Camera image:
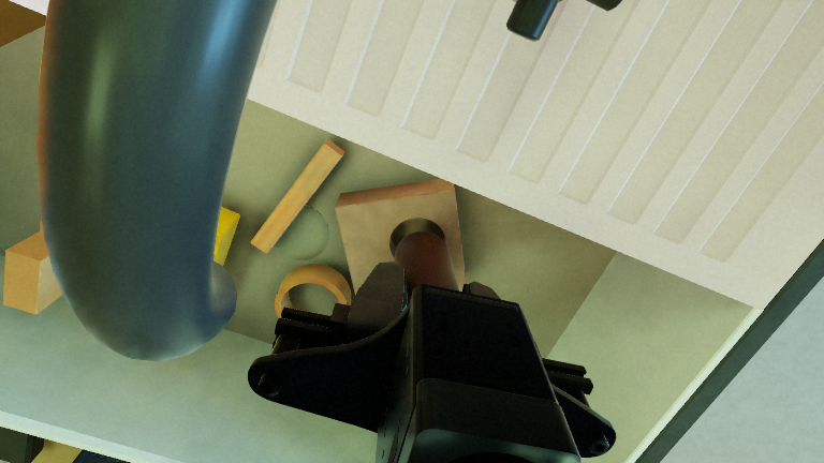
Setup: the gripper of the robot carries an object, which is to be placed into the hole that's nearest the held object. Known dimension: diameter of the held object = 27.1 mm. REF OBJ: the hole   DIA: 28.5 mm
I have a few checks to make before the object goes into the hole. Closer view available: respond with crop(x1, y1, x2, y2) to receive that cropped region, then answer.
crop(360, 200, 490, 330)
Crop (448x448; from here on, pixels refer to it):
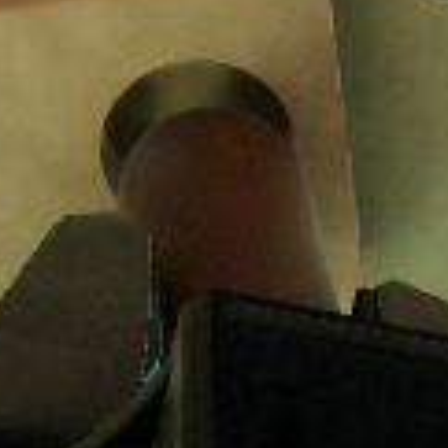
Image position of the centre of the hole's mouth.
[197, 150]
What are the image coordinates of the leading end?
[212, 194]
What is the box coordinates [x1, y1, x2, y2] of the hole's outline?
[100, 60, 295, 236]
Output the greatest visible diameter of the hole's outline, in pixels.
195
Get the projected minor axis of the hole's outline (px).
176
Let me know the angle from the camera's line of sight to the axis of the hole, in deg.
25
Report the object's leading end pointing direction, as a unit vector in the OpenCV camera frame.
[-0.02, -0.30, 0.95]
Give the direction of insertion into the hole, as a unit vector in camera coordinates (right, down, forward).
[0.00, -0.40, 0.92]
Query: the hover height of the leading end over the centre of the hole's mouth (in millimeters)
5.5
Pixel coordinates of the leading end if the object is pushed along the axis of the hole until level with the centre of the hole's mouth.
[211, 177]
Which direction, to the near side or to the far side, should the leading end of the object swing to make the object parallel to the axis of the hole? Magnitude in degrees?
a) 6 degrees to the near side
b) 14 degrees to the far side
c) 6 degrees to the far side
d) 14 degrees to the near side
a
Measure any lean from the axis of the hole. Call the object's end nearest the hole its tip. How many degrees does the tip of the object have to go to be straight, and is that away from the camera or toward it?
6°, toward the camera
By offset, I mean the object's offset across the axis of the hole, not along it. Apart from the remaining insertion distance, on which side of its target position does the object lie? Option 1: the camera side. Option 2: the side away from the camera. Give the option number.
2
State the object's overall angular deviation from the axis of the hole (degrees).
6
